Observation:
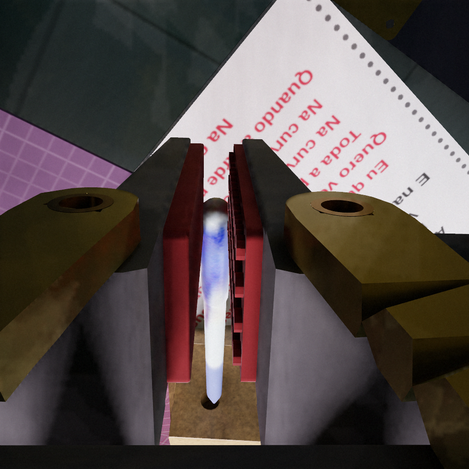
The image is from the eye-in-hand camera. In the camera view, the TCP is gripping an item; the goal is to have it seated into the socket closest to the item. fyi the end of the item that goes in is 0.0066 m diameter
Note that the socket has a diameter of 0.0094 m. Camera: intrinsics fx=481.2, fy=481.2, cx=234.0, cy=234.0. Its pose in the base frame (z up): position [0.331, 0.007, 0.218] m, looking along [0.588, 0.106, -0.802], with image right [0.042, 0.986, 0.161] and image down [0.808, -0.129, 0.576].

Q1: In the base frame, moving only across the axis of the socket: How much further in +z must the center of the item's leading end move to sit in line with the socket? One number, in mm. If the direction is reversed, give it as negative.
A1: -2
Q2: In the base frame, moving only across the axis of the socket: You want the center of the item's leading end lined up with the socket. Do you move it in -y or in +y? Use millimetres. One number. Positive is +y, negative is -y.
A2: -2
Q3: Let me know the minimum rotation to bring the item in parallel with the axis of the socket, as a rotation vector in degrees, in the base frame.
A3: [0, -3, 0]
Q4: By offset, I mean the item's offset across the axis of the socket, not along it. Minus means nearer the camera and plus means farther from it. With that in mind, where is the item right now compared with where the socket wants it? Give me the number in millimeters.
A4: -2 mm
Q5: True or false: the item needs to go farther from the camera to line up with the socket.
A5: True
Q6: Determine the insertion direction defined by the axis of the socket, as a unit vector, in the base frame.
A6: [0.96, -0.03, -0.28]
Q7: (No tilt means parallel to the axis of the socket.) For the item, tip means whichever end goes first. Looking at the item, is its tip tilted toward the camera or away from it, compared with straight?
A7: away
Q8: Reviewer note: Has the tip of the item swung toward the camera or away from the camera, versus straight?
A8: The tip has swung 3° away from the camera.
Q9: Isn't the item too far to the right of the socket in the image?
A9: Yes
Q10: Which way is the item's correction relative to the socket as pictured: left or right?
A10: Left
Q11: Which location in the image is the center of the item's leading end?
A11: (214, 401)
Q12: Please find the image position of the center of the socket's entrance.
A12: (210, 400)
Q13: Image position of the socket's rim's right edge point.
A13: (219, 399)
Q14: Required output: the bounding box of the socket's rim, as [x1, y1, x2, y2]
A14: [200, 390, 219, 409]
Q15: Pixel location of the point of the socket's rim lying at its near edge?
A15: (210, 409)
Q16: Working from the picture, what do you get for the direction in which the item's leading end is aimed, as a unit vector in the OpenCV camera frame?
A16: [-0.04, 0.58, 0.81]
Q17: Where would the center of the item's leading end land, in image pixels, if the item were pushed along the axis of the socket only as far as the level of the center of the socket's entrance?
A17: (214, 403)
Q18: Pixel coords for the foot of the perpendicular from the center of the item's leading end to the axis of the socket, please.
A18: (210, 398)
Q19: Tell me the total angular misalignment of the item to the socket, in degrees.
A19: 3°
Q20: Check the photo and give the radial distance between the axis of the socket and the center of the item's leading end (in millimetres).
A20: 3 mm
